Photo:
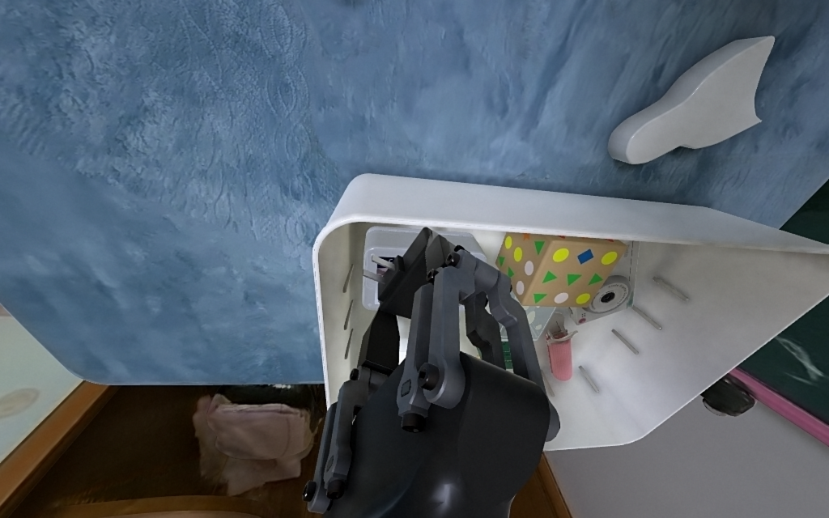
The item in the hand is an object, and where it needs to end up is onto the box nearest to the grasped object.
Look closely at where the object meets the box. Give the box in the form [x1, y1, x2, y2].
[300, 140, 550, 390]
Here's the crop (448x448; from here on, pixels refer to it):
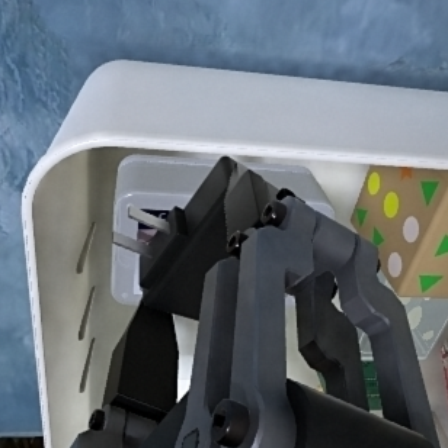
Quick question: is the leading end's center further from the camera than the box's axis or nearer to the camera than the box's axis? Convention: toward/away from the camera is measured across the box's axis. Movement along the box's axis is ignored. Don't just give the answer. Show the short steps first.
Leading end at (212,228), box at (221,257)
Gap along the axis ≈ 2.3 mm
Pushed straight on, it lands at (212,224)
Its miss has a component of 34.1 px nearer to the camera
Scale that way ≈ 1.91 px/mm
Offset = 34.1 / 1.91 = 17.9 mm
Answer: Nearer
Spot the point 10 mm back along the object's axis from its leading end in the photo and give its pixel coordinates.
(216,243)
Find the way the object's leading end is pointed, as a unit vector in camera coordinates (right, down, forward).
[-0.12, -0.56, 0.82]
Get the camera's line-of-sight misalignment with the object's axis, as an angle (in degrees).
37
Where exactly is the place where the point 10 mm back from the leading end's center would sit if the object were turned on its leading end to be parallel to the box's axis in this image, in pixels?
(216,243)
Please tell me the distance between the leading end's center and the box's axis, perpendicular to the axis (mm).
17.9
